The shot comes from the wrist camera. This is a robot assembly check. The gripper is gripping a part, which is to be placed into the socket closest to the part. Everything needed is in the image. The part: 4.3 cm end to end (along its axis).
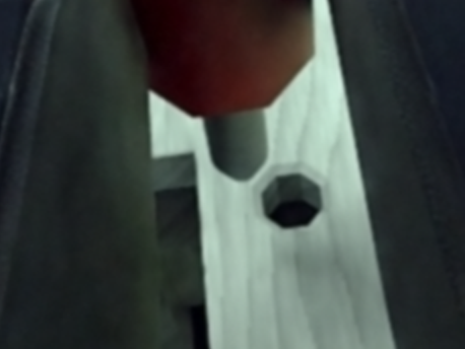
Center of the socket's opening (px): (291, 196)
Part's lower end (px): (242, 169)
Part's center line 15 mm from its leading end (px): (229, 91)
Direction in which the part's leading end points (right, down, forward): [0.08, 0.59, 0.81]
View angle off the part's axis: 29 deg
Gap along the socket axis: 14.9 mm
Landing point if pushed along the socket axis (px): (254, 233)
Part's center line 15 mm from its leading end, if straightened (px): (226, 88)
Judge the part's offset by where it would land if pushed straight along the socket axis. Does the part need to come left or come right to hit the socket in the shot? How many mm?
Right, 4.9 mm
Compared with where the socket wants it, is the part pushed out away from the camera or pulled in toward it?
Pulled in
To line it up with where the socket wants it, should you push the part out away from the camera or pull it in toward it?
Push out
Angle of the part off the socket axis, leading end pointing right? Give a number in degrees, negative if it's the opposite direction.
-1
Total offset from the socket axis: 6.3 mm
